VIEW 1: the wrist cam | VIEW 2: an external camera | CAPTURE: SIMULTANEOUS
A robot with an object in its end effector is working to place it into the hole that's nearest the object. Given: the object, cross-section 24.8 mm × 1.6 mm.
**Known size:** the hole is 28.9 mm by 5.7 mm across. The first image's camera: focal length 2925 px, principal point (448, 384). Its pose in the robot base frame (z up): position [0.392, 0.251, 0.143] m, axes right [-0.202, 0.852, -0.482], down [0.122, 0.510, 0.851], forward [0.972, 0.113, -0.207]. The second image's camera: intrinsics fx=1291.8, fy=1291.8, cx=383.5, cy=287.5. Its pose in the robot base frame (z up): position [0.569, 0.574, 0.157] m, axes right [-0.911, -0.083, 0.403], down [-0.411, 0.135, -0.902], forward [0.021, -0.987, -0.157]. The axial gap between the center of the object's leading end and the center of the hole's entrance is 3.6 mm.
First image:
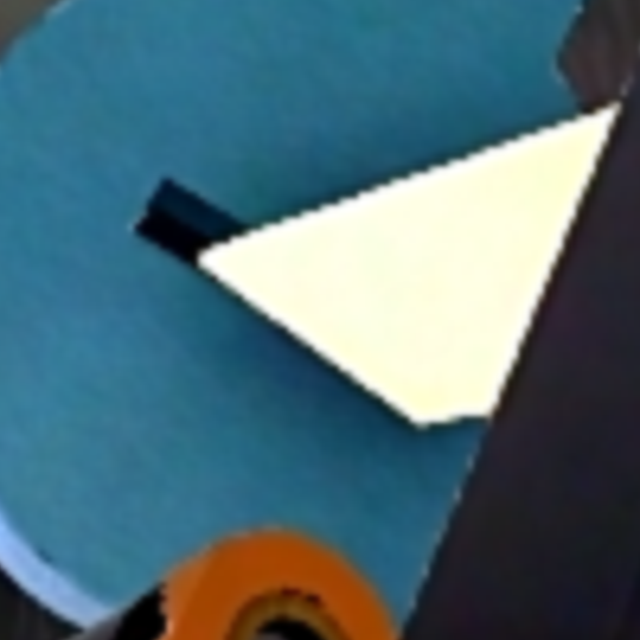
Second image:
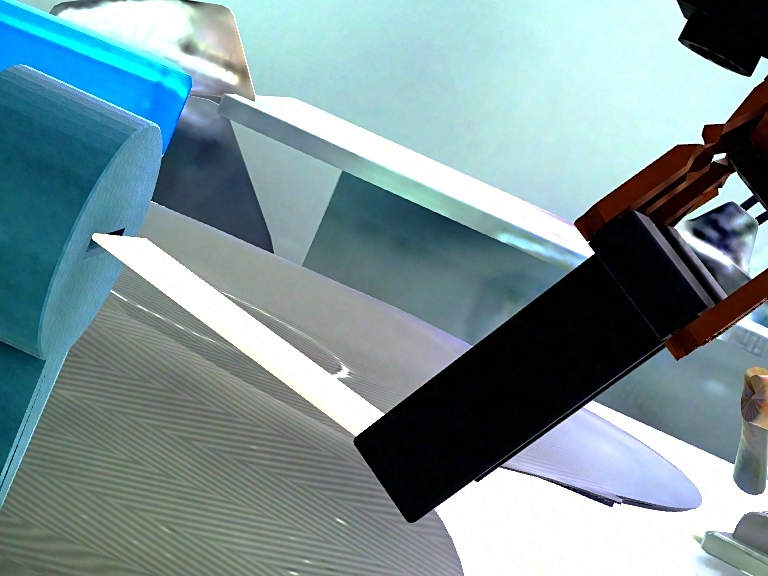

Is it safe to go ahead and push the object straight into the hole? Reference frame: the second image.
Not yet. Tilt the object's tail end 11° toward the top of the picture and 13° further from the camera, pivoting on its leading end. Move the object 3 mm toward the bottom of the picture and 4 mm further from the camera. Then slide it straight in.
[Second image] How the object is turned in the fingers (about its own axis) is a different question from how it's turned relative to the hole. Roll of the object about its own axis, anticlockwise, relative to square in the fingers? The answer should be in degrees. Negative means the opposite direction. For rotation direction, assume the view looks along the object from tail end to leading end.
-1
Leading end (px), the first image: (313, 338)
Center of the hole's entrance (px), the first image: (289, 288)
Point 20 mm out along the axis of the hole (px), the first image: (326, 250)
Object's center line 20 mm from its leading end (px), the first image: (424, 309)
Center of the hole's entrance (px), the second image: (104, 243)
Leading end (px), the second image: (118, 237)
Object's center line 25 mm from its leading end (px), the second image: (196, 295)
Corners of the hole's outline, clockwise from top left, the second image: (91, 238), (125, 227), (117, 247), (82, 260)
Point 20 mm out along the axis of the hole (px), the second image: (178, 276)
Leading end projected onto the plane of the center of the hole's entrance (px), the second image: (105, 231)
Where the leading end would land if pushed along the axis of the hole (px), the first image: (307, 344)
